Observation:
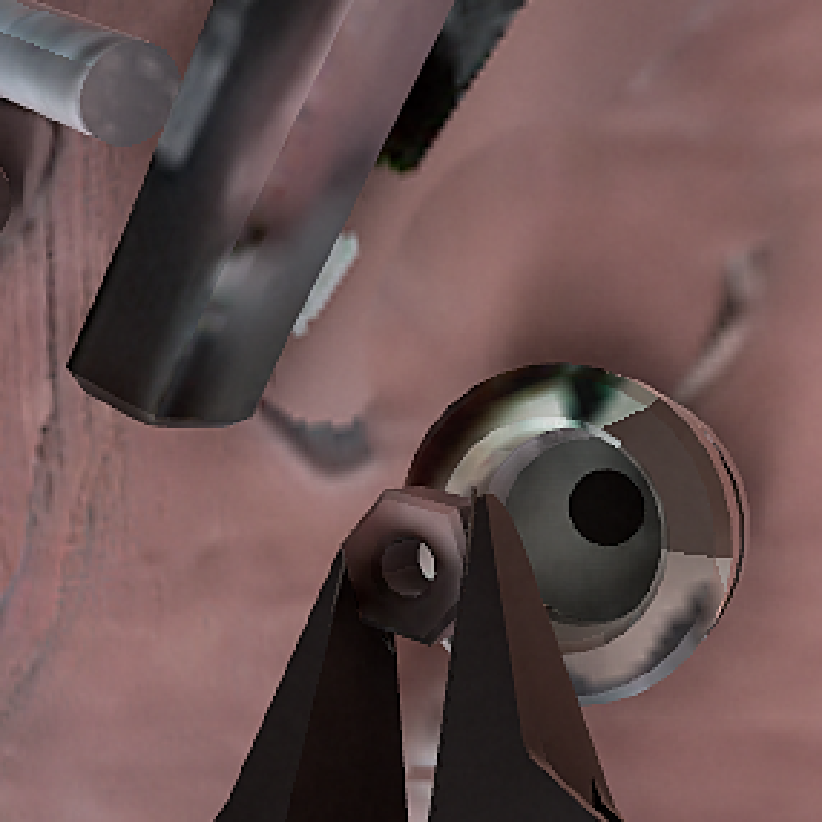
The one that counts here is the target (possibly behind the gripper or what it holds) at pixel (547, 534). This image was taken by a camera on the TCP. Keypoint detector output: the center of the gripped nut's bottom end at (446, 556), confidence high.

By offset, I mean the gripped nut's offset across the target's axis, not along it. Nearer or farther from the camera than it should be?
farther
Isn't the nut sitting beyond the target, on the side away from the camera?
Yes
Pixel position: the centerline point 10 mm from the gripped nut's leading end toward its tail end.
(403, 567)
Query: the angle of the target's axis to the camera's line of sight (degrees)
19
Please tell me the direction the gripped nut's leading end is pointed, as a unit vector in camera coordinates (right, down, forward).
[0.44, 0.02, 0.90]
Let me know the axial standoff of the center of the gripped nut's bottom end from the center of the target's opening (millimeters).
5.4
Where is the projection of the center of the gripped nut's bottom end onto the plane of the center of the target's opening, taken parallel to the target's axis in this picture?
(465, 550)
